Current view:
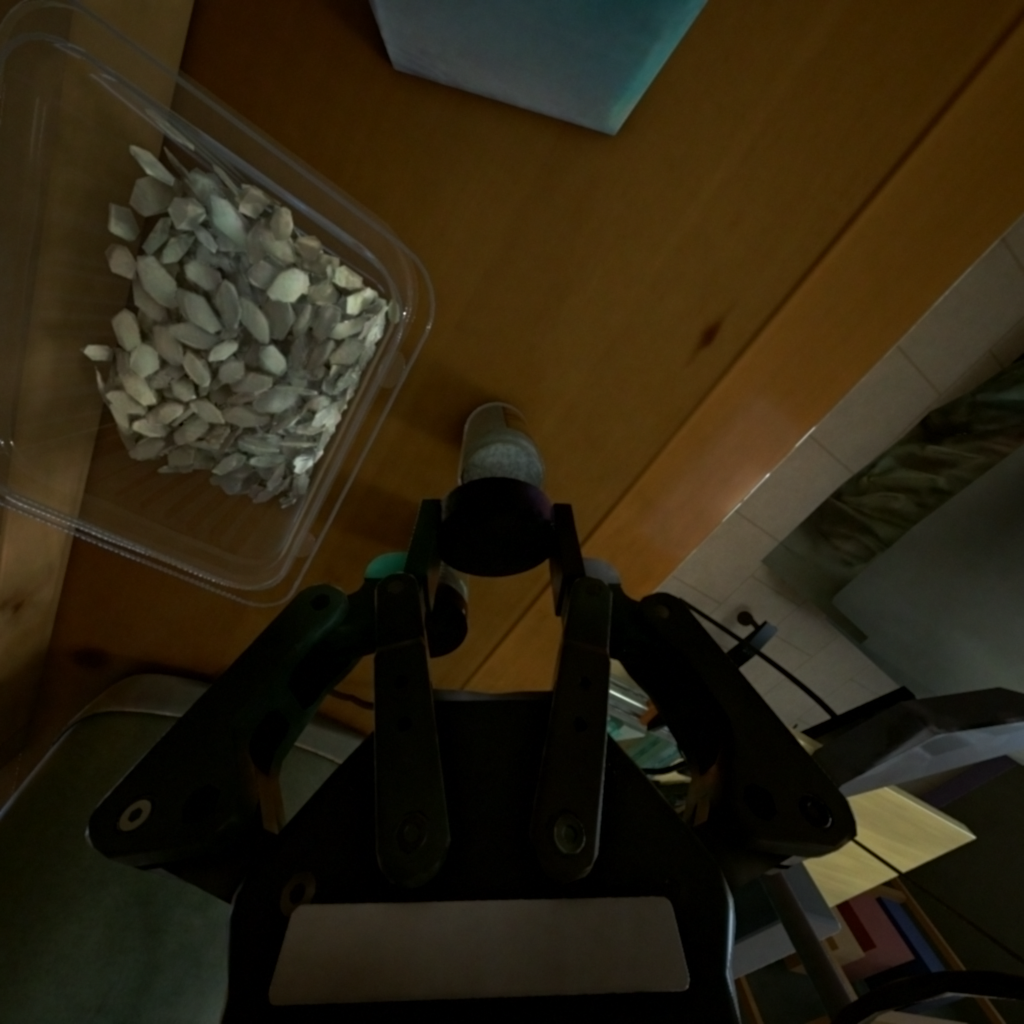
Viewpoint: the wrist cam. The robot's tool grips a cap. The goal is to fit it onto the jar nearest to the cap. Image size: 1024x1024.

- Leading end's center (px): [495, 518]
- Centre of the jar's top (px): [502, 481]
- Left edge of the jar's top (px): [462, 484]
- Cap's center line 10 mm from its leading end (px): [496, 539]
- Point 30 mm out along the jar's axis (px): [505, 509]
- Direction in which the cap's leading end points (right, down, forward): [-0.06, -0.76, 0.65]
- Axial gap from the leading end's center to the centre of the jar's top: 37.1 mm
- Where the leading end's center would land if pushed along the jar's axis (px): [493, 481]
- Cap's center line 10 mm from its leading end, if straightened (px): [496, 531]
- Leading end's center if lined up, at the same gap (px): [506, 517]
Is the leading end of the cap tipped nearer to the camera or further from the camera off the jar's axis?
Nearer
